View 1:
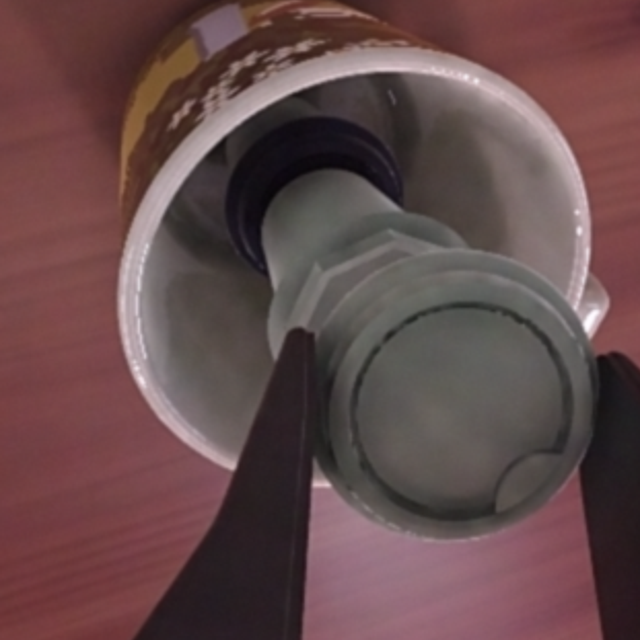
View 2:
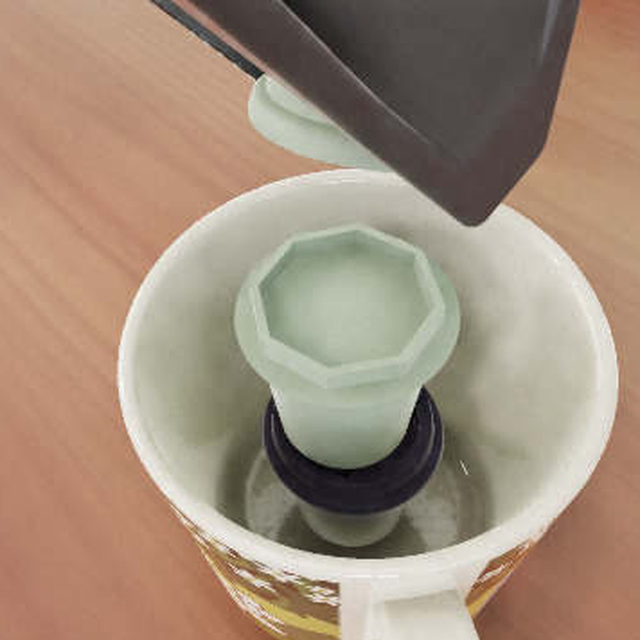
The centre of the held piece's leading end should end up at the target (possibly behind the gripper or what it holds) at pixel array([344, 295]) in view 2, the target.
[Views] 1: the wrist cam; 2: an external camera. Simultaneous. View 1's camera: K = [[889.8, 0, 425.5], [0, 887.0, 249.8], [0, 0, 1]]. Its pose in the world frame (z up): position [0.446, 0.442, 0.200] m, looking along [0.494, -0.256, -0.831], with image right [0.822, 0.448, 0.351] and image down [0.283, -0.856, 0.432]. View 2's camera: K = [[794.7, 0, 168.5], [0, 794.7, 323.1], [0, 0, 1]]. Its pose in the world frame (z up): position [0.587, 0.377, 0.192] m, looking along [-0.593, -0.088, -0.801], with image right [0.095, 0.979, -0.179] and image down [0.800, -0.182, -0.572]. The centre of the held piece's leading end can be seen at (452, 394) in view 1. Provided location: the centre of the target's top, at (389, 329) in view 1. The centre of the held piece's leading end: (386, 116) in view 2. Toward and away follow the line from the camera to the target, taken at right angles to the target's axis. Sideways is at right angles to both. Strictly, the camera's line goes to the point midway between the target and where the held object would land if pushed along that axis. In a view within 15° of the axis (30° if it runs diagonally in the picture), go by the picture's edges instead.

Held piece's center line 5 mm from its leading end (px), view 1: (460, 407)
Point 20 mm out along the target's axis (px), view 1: (435, 403)
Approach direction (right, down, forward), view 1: [-0.35, -0.43, 0.83]
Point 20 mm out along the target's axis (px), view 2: (343, 207)
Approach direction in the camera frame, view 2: [0.18, 0.57, 0.80]
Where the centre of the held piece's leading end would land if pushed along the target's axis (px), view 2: (378, 260)
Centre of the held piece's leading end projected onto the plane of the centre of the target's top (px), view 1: (377, 282)

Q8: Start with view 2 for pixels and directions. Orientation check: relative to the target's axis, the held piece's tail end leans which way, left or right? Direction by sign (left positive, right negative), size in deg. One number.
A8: -6

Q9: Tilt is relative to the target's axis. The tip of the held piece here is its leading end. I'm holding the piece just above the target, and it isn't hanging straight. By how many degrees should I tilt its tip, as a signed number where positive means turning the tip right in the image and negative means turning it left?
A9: 6°

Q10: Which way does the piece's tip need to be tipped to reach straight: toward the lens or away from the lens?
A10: Away from the lens, by 21°.

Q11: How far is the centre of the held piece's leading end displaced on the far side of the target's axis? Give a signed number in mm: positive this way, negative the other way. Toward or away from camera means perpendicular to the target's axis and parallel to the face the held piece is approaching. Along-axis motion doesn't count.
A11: 7.1
